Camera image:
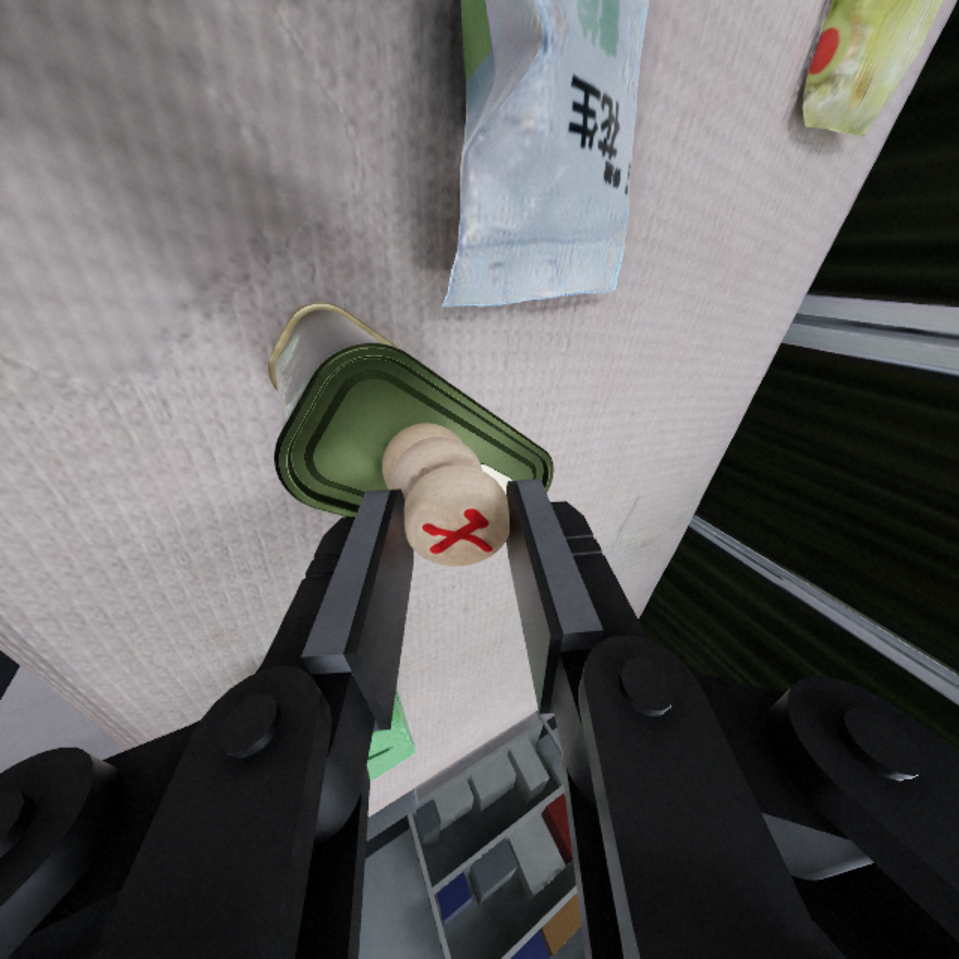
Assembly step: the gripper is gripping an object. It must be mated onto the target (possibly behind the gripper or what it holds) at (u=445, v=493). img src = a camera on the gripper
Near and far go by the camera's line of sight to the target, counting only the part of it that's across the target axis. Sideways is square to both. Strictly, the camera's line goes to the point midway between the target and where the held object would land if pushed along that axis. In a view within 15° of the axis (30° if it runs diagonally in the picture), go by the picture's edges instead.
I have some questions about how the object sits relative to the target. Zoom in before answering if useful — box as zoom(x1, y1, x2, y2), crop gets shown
zoom(350, 370, 540, 560)
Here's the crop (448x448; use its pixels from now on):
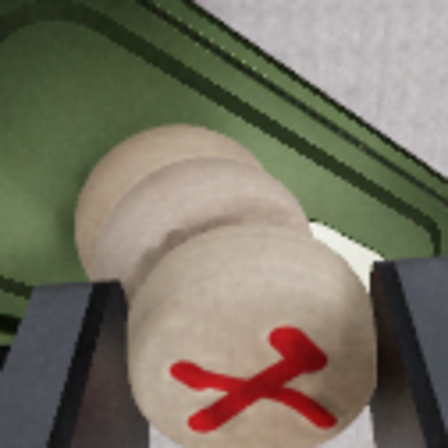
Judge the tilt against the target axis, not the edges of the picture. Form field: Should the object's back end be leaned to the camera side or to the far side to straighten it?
The back end should be leaned 12° to the far side.
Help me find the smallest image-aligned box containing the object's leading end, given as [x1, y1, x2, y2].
[136, 217, 367, 398]
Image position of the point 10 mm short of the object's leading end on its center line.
(255, 381)
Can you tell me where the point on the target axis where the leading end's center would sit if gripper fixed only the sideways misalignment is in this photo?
(248, 318)
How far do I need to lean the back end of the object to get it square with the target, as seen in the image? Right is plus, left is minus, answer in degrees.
21°
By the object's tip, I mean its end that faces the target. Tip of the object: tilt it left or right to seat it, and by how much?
Left by 21°
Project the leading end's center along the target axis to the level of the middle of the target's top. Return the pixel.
(231, 287)
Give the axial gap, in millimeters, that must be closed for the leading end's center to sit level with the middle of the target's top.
6 mm
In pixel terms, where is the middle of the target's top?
(226, 290)
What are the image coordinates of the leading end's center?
(253, 315)
